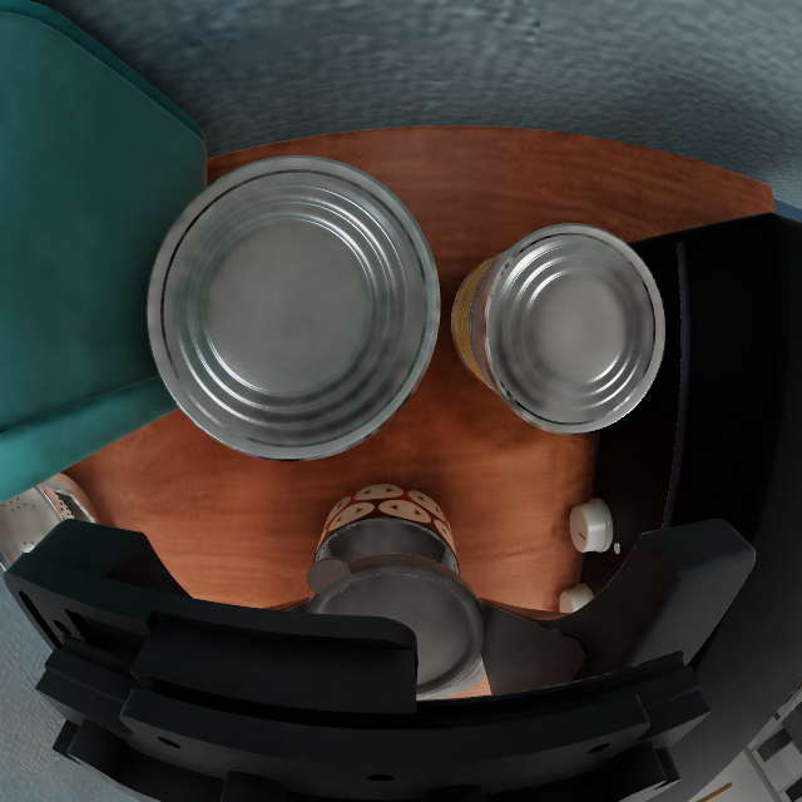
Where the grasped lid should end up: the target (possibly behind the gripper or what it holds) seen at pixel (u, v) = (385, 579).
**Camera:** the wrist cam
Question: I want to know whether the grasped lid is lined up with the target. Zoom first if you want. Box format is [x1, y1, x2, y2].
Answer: [250, 430, 530, 710]
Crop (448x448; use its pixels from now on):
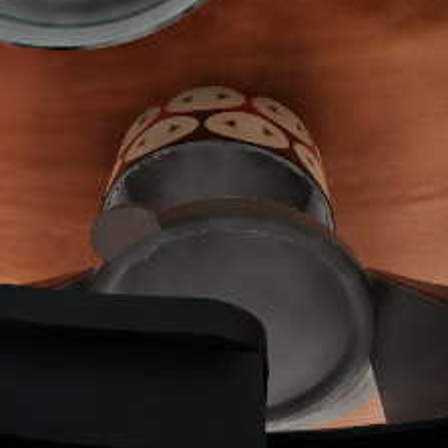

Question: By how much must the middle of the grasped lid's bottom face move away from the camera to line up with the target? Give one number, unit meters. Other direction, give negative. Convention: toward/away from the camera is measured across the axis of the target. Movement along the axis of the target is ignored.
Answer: -0.005

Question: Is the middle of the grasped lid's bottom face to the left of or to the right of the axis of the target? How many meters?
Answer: right, 0.004 m

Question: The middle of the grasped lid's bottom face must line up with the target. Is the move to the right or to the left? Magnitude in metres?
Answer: left, 0.004 m

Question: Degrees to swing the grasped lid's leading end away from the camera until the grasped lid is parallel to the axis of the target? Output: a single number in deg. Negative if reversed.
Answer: -9
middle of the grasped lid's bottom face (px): [230, 315]
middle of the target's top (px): [216, 238]
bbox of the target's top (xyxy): [98, 138, 335, 318]
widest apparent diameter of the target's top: 237 px
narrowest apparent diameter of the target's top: 178 px
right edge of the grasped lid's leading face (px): [370, 314]
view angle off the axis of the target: 39 deg
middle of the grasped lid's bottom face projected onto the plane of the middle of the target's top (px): [231, 252]
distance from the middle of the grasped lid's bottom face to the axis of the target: 0.006 m
